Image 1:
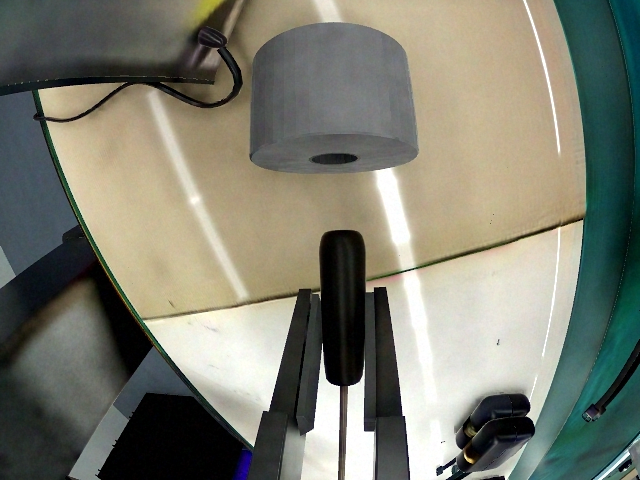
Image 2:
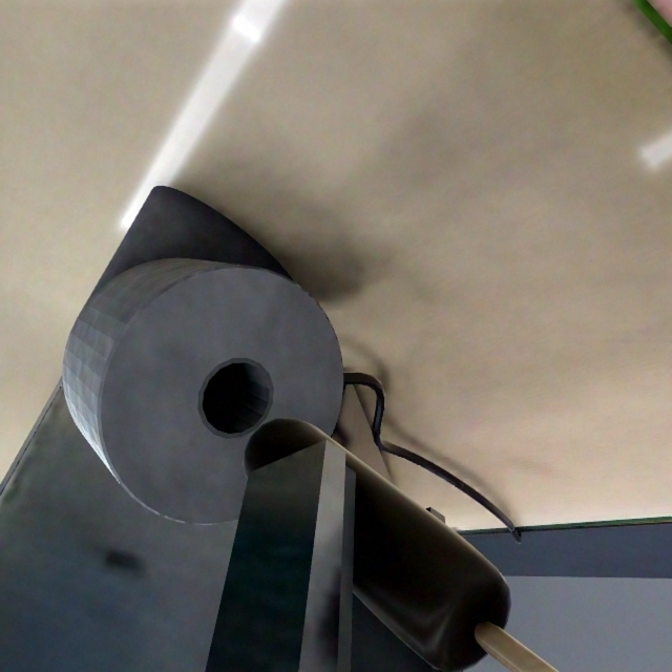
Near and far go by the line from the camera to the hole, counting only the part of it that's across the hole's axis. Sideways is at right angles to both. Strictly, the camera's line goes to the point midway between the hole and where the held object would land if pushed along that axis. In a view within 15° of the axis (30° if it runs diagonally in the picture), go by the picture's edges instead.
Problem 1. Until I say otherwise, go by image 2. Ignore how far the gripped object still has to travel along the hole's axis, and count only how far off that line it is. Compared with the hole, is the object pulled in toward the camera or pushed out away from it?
Pulled in
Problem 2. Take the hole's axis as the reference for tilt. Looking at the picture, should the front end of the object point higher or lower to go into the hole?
lower
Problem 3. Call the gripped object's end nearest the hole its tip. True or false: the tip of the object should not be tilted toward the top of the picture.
True
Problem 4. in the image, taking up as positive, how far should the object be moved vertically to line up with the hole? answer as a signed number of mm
+5 mm
